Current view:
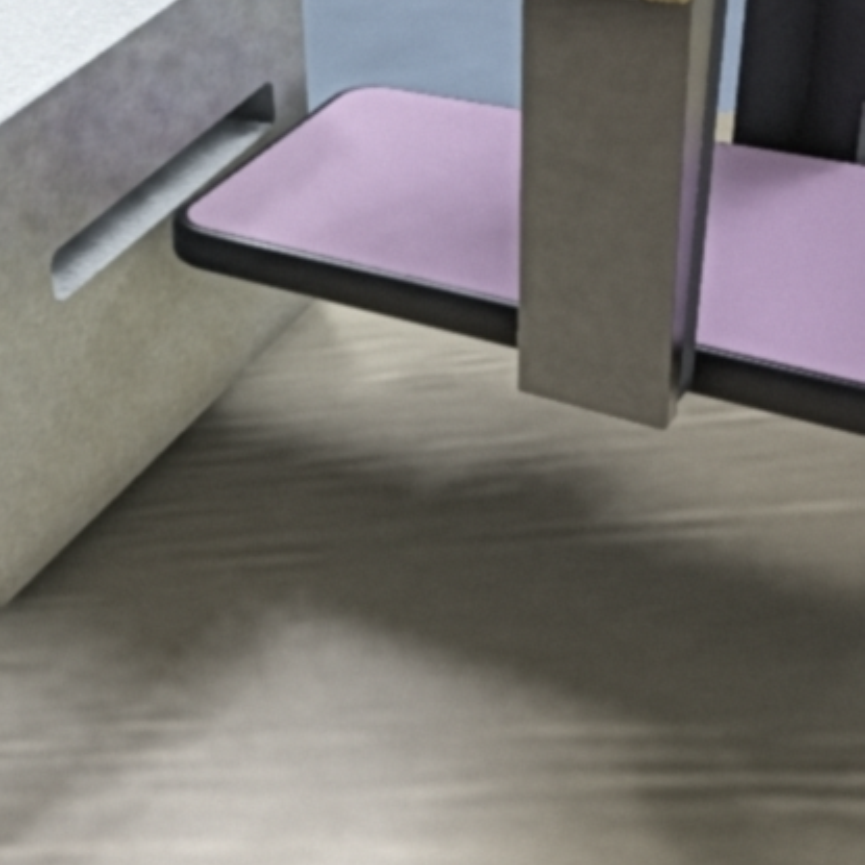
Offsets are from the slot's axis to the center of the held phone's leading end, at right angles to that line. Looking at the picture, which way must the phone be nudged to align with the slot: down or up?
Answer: Down
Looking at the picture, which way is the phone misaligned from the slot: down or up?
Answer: Up
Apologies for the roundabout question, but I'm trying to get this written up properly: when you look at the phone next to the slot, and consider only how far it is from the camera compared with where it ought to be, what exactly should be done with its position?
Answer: Move it closer to the camera
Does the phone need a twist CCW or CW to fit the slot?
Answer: It needs a 3° twist CCW.
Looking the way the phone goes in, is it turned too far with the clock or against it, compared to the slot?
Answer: With it
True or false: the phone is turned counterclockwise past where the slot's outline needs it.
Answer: False
